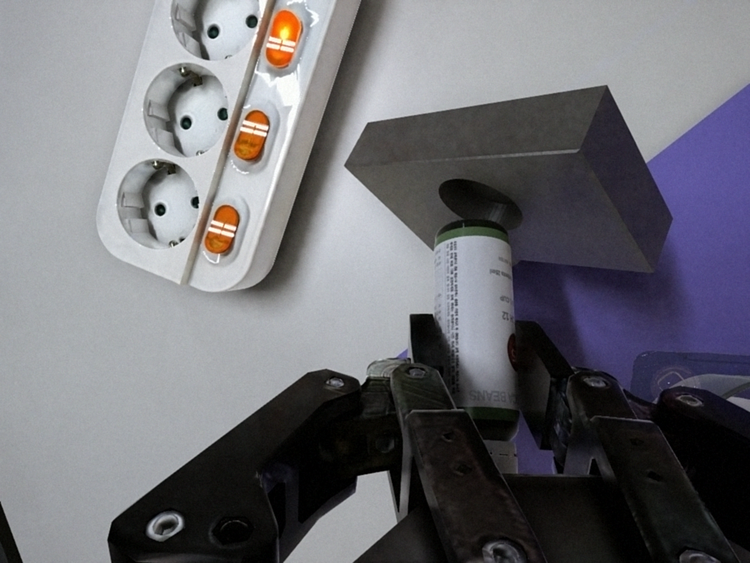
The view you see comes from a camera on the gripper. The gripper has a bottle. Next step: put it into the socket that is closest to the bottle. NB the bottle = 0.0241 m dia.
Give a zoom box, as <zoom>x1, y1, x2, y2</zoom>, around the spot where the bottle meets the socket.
<zoom>220, 170, 550, 500</zoom>
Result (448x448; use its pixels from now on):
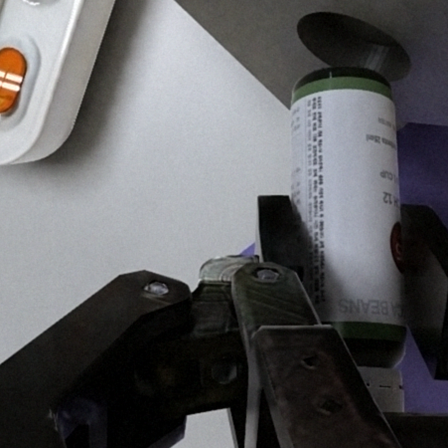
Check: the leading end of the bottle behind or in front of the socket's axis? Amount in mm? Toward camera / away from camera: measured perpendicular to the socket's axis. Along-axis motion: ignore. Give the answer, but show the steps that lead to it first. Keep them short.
Leading end at (341, 83), socket at (352, 48)
Gap along the axis ≈ 6.7 mm
Pushed straight in, it lands at (352, 60)
Its miss has a component of 10.6 px away from the viewer
Scale that way ≈ 1.88 px/mm
Offset = 10.6 / 1.88 = 5.6 mm
Answer: behind, 5.6 mm
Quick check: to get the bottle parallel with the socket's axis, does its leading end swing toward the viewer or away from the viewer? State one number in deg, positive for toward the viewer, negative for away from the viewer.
4
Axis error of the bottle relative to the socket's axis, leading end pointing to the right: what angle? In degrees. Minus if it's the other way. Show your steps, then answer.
Leading end at (341, 83)
50 mm back along its center line: (347, 295)
If it were straight, that would be at (252, 274)
The difference has a component of 93.7 px to the right
At about 4.66 px/mm, that's 93.7 / 4.66 = 20.1 mm
Its tail end leans asin(20.1 / 50) = 24° that way, so its leading end points to the left
Answer: -24
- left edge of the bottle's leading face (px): (293, 81)
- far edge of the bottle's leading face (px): (333, 102)
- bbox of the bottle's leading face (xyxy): [293, 62, 390, 102]
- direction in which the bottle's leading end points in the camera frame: [0.03, -0.94, 0.34]
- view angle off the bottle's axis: 65°
